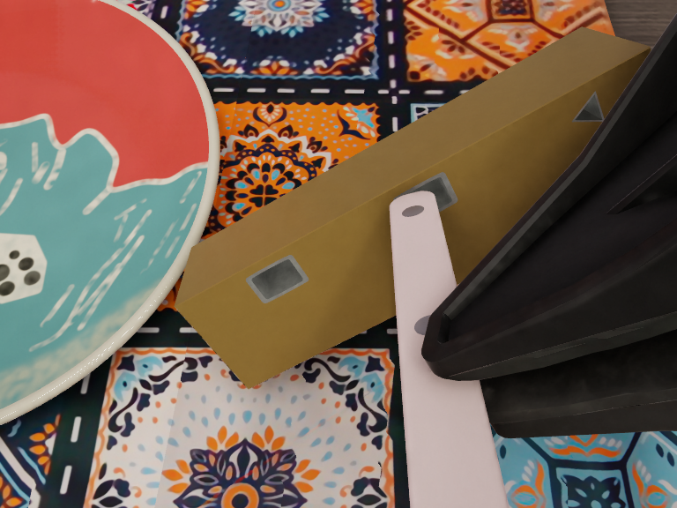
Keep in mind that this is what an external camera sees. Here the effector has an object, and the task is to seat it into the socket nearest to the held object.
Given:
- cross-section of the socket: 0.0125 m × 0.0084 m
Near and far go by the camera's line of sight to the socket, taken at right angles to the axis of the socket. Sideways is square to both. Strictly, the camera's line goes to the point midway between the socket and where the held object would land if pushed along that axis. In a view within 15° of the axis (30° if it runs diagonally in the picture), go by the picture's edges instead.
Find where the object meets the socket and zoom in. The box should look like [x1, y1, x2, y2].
[340, 120, 500, 280]
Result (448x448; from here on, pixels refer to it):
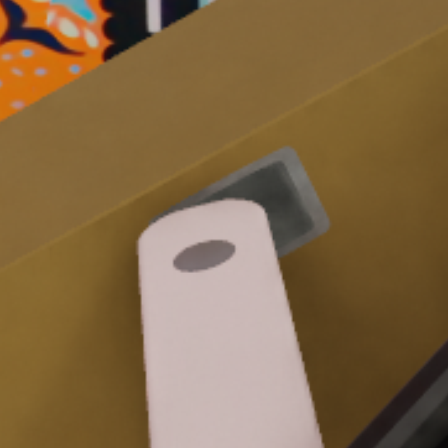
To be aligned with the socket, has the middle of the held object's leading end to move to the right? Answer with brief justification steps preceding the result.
Leading end at (206, 239), socket at (239, 225)
Gap along the axis ≈ 1.8 mm
Pushed straight in, it lands at (202, 231)
Its miss has a component of 36.3 px to the left
Scale that way ≈ 10.73 px/mm
Offset = 36.3 / 10.73 = 3.4 mm
Answer: Yes
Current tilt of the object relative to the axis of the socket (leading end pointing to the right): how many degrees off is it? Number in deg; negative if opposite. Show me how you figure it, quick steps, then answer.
Leading end at (206, 239)
30 mm back along its center line: (231, 404)
If it were straight, that would be at (285, 399)
The difference has a component of 50.1 px to the left
At about 13.11 px/mm, that's 50.1 / 13.11 = 3.8 mm
Its rear end leans asin(3.8 / 30) = 7° that way, so its leading end points to the right
Answer: 7
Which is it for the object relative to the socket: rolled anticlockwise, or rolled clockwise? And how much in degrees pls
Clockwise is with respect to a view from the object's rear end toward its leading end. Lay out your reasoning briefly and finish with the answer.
Across its leading end, its midline runs from (160, 251) to (252, 227)
Matched to the socket, that would run from (163, 259) to (249, 219)
So it's rolled about 12° clockwise
Answer: 12° clockwise
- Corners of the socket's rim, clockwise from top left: (161, 221), (281, 157), (316, 228), (200, 290)
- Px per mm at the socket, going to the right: 10.8
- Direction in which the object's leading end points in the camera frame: [0.05, -0.50, 0.87]
